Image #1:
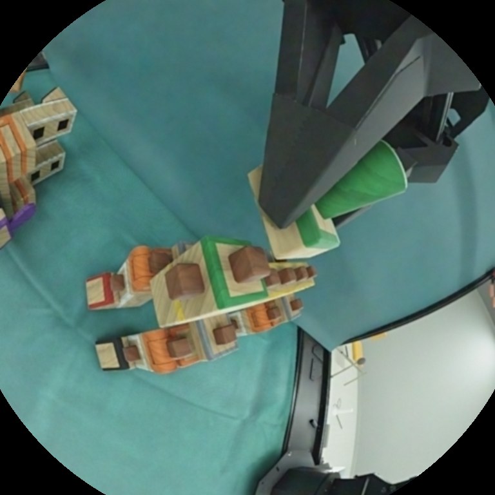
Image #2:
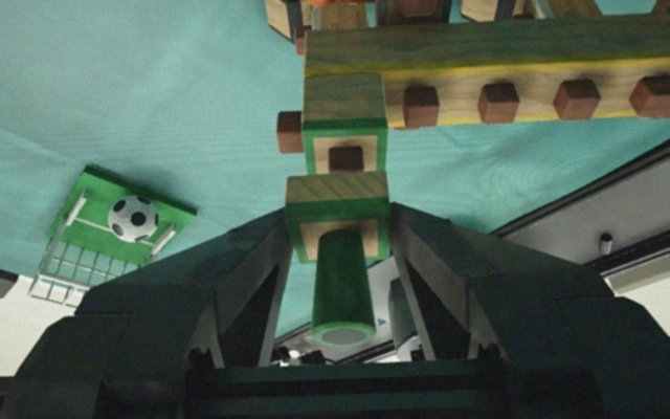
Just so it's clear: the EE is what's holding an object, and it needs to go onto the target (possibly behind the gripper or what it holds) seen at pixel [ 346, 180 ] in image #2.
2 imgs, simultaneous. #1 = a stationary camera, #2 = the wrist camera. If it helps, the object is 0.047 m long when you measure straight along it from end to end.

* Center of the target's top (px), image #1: [260, 259]
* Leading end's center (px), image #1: [280, 220]
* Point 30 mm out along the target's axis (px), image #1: [324, 225]
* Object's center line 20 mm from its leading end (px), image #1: [327, 196]
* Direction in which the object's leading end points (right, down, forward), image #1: [-0.75, 0.35, 0.56]
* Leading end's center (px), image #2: [339, 199]
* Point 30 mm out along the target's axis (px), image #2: [349, 249]
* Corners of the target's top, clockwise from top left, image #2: [328, 170], [363, 168], [363, 191], [330, 192]
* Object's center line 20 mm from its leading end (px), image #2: [341, 252]
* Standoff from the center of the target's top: 0.016 m
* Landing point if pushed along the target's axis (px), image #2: [338, 164]
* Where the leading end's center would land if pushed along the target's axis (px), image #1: [249, 238]
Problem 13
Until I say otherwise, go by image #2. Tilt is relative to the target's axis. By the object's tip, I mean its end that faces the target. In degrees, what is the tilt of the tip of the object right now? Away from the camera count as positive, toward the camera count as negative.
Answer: -4.0°
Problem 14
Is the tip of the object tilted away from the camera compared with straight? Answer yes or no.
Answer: no
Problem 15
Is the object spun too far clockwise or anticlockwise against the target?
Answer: anticlockwise
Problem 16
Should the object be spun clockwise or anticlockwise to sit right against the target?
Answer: clockwise
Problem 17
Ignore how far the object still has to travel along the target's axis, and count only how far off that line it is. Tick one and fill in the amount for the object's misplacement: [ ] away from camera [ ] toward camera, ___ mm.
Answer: Toward camera, 9 mm
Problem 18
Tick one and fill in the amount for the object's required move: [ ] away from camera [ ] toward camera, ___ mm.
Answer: Away from camera, 9 mm
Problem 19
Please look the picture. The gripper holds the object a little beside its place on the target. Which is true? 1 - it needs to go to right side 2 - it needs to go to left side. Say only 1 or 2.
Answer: 1
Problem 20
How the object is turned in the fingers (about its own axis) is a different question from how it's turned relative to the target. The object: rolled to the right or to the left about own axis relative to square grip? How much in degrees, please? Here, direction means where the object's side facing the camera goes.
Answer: 2.0° left
